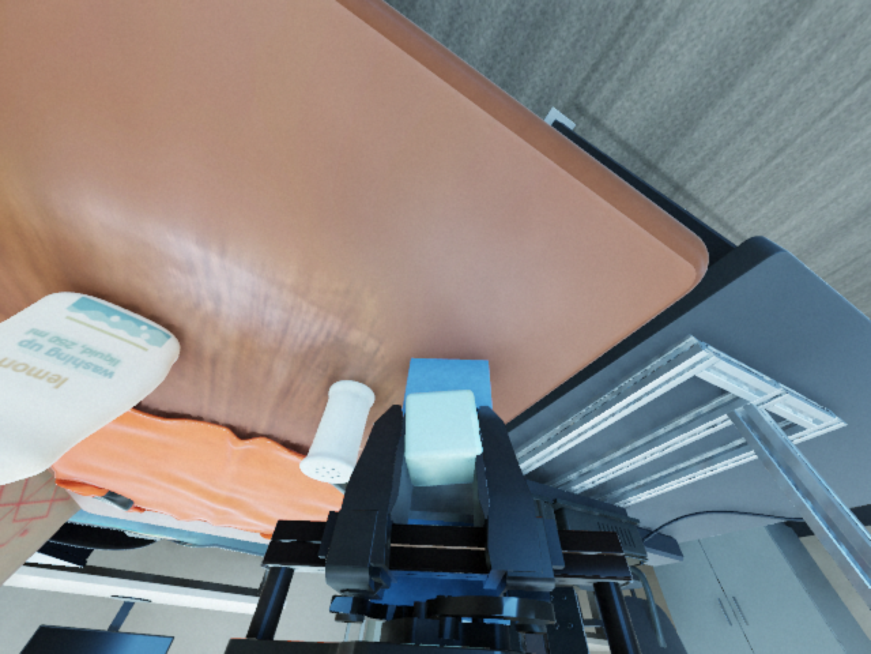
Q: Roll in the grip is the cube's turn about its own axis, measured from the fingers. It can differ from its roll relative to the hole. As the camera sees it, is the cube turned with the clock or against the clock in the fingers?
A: against
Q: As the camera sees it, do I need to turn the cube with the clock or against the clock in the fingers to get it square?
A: with
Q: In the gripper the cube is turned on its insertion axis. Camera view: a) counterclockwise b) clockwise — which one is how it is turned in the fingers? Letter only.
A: a
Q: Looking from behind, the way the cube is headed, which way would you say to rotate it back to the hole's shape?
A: Clockwise.
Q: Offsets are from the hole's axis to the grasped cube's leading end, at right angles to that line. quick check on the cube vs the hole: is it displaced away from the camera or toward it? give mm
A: away from the camera, 4.5 mm
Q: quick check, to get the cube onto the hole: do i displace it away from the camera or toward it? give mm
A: toward the camera, 4.5 mm
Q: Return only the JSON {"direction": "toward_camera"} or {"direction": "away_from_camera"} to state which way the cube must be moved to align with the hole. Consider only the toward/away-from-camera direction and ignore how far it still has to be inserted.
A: {"direction": "toward_camera"}
